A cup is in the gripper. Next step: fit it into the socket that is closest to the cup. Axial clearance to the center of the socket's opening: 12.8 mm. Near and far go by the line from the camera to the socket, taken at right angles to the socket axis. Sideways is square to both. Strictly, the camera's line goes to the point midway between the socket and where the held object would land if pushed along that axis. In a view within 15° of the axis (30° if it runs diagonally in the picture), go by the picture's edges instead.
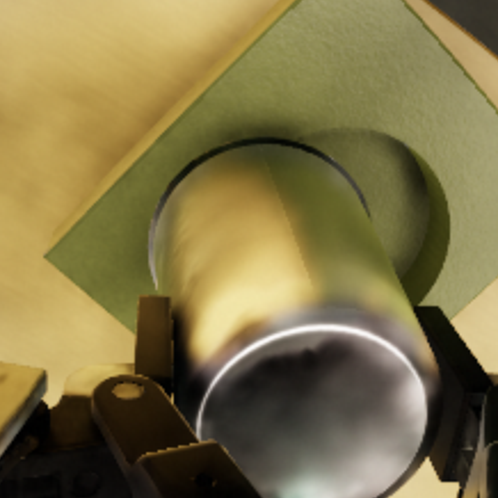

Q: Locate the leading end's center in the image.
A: (261, 247)

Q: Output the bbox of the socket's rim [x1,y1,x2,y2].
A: [229, 127, 449, 342]

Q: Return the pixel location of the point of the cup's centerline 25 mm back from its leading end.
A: (272, 282)

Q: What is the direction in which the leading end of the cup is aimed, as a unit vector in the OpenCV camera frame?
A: [0.03, -0.38, 0.92]

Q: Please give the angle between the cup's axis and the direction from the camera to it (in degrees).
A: 22.5

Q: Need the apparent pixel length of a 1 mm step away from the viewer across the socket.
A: 3.0

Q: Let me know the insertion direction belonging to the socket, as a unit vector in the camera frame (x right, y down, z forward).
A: [0.03, -0.37, 0.93]

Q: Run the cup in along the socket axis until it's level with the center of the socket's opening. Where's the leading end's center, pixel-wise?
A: (257, 232)

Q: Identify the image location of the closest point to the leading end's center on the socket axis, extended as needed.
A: (352, 254)

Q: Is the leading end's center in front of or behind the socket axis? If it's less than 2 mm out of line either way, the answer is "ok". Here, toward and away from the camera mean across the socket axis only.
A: in front

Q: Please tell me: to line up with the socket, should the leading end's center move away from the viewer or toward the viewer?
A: away

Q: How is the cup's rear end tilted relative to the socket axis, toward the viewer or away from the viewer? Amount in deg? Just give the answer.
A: 1.0° away

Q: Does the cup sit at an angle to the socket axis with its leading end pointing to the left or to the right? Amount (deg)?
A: 0.6° right
